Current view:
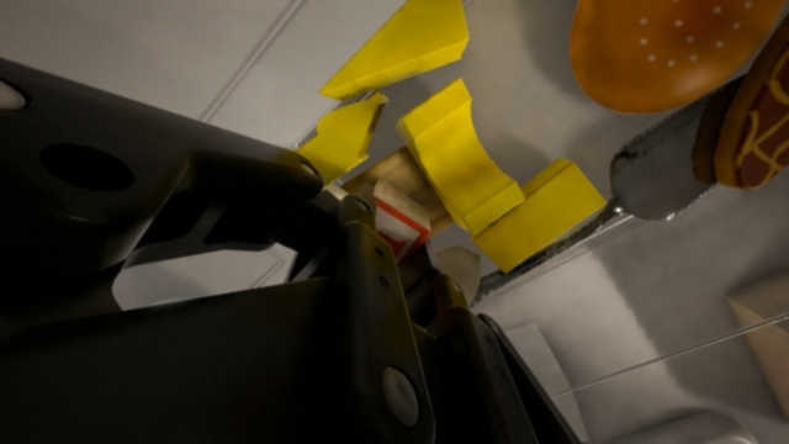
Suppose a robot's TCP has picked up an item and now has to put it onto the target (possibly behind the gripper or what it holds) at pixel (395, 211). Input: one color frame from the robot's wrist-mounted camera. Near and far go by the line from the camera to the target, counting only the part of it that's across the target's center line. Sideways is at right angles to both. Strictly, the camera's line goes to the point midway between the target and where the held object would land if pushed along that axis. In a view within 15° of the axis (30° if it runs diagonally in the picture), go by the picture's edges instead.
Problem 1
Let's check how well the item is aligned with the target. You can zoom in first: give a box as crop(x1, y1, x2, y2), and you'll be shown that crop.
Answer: crop(320, 120, 520, 320)
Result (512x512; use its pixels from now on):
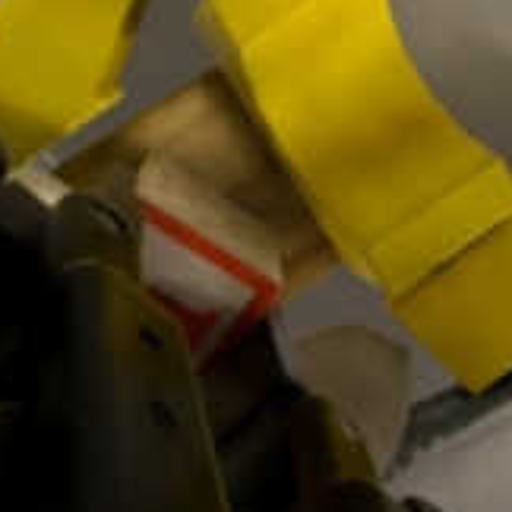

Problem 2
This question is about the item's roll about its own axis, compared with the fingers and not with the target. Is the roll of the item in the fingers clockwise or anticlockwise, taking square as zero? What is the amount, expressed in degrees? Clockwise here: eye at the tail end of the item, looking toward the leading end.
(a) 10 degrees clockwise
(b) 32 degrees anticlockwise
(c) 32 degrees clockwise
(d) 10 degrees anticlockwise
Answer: d

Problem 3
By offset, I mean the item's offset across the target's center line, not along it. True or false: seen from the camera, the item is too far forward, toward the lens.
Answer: False

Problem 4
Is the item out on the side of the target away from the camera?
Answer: Yes

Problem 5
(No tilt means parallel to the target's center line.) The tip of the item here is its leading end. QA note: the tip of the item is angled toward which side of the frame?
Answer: Left
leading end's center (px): (175, 246)
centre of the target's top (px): (191, 235)
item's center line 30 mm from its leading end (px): (163, 305)
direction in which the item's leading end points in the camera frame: [0.05, -0.36, 0.93]
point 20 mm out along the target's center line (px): (179, 268)
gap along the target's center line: 3.0 mm
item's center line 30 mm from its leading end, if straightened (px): (151, 303)
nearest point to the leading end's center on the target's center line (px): (189, 239)
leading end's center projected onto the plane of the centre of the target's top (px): (177, 241)
